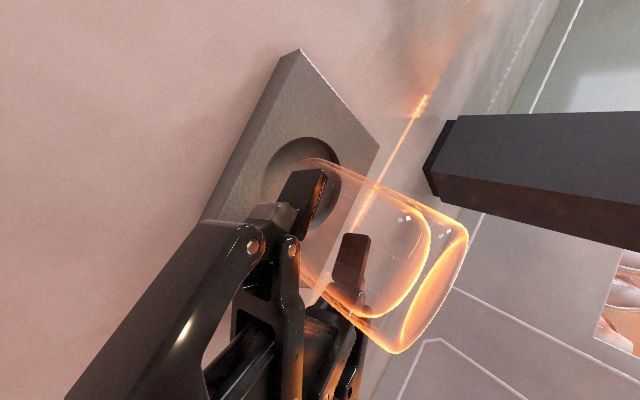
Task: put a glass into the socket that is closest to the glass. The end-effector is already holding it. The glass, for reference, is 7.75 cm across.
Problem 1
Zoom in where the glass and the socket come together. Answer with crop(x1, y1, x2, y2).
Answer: crop(140, 20, 520, 400)
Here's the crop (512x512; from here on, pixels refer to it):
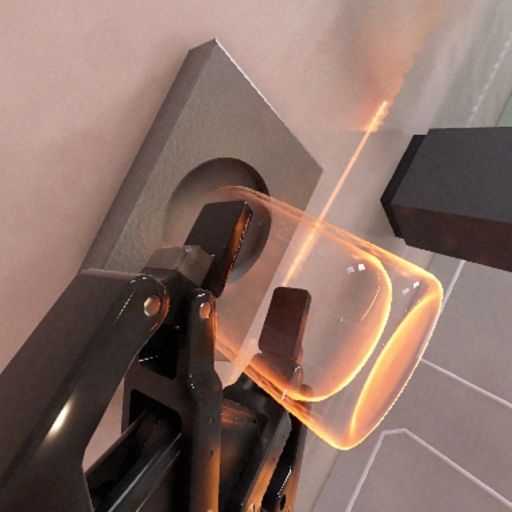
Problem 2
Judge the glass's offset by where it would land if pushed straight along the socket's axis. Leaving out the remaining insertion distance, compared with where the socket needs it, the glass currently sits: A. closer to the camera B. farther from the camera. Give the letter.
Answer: A
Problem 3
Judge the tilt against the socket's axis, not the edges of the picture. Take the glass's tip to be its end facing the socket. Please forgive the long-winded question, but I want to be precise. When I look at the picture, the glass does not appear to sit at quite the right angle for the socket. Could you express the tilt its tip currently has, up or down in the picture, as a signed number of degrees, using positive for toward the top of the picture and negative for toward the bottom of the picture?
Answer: +4°
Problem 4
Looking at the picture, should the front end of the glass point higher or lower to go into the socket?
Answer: lower
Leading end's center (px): (225, 255)
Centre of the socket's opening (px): (225, 227)
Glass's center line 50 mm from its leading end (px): (293, 299)
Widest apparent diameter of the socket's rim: 135 px
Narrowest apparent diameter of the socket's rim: 106 px
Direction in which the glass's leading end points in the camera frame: [-0.62, -0.34, 0.71]
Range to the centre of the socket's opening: 16.5 cm
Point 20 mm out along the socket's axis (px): (246, 235)
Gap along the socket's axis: 13.6 mm
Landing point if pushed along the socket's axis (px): (212, 248)
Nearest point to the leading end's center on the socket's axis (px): (239, 232)
